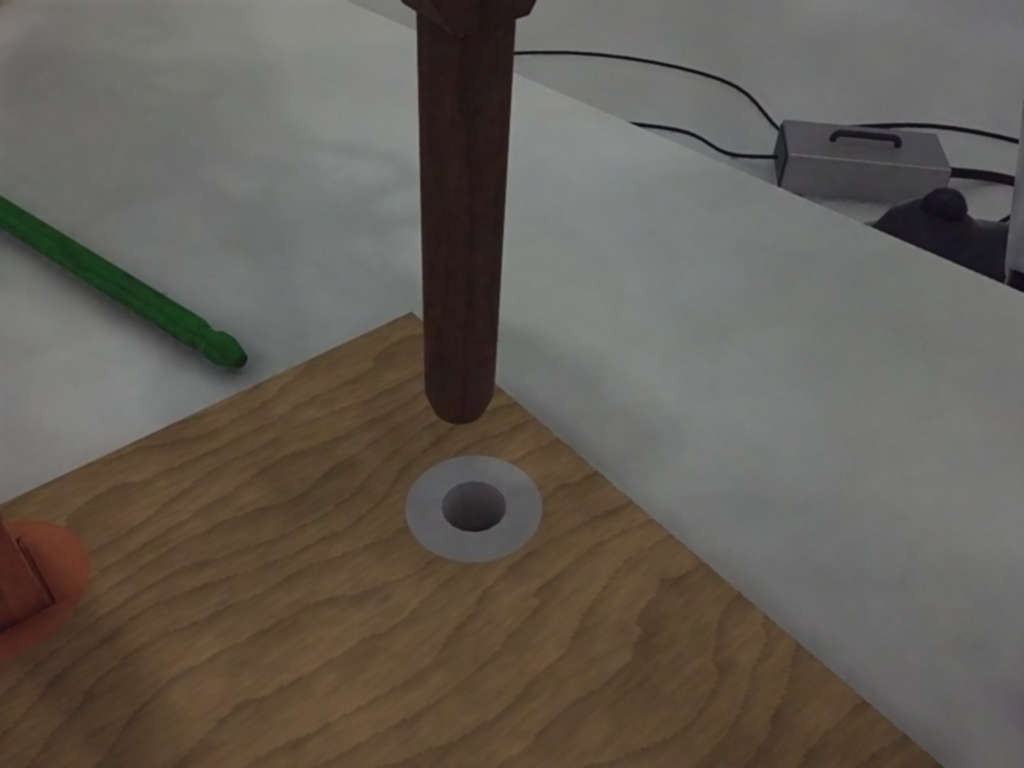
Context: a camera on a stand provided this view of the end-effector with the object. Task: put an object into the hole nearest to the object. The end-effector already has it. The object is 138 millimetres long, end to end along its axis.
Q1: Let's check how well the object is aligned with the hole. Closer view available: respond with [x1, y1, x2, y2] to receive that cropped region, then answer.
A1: [290, 180, 710, 600]
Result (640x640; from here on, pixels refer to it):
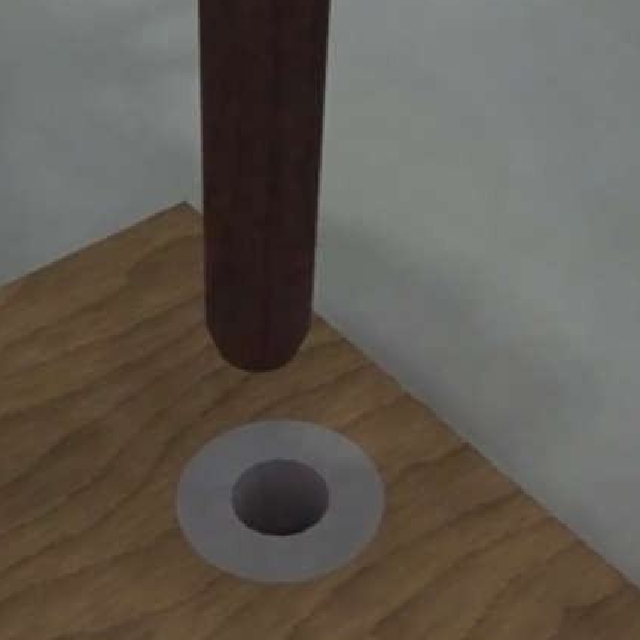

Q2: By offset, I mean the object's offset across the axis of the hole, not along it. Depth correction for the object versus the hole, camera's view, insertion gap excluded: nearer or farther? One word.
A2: nearer

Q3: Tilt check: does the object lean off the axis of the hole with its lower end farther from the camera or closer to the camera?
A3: farther

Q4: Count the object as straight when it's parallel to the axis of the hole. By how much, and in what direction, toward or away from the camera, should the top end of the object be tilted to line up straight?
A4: 3° away from the camera
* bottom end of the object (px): (258, 343)
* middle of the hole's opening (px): (280, 496)
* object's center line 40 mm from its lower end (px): (263, 22)
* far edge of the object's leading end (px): (257, 310)
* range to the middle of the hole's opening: 16.2 cm
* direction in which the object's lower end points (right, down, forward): [-0.05, 0.69, 0.72]
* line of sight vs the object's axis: 43°
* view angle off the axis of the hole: 39°
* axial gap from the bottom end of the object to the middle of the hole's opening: 22.9 mm
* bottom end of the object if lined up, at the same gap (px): (278, 355)
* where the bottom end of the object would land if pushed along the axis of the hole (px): (262, 483)
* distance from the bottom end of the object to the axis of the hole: 2.9 mm
